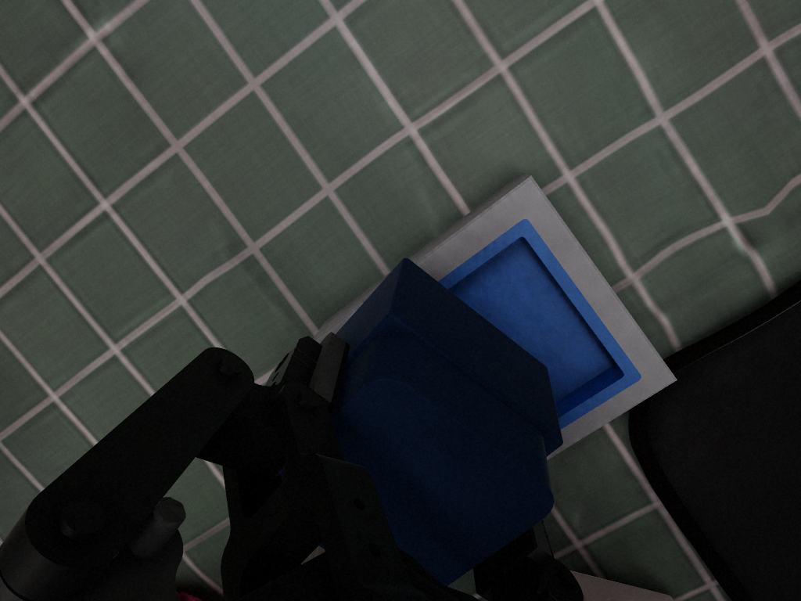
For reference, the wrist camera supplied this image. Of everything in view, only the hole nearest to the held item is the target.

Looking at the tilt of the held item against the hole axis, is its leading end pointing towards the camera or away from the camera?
towards

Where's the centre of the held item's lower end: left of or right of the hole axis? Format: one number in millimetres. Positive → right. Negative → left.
-29.4

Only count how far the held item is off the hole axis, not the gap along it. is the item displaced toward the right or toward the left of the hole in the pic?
toward the left

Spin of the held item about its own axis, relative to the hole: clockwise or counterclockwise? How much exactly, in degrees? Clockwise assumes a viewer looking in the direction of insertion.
counterclockwise, 12°

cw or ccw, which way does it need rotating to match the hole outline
cw

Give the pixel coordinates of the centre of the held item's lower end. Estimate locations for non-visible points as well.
(419, 372)

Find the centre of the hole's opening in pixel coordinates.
(500, 357)

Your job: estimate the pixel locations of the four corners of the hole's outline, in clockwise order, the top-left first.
(377, 340), (522, 235), (625, 375), (480, 467)

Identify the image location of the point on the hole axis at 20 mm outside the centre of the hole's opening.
(506, 378)

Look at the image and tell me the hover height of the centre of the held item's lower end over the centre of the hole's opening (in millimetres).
11.3 mm

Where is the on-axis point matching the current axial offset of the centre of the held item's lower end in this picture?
(503, 369)

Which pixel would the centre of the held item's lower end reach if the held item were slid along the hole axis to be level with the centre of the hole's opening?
(420, 361)

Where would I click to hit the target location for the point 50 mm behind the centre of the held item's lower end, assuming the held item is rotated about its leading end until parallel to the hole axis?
(410, 443)
